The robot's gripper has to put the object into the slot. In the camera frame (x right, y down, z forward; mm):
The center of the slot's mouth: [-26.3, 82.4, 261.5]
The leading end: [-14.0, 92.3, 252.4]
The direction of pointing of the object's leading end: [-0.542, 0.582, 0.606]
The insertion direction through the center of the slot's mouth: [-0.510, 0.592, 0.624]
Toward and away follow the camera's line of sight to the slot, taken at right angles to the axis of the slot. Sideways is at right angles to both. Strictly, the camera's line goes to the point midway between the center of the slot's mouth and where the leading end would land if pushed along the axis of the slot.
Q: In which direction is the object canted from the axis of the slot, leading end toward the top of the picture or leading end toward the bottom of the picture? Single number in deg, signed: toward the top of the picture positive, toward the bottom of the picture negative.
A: 1
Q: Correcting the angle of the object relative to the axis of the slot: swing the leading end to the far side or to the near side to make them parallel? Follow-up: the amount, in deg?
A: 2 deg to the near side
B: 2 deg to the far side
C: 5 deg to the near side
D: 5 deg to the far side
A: B
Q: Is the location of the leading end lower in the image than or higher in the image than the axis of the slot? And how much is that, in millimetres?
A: lower, 17 mm
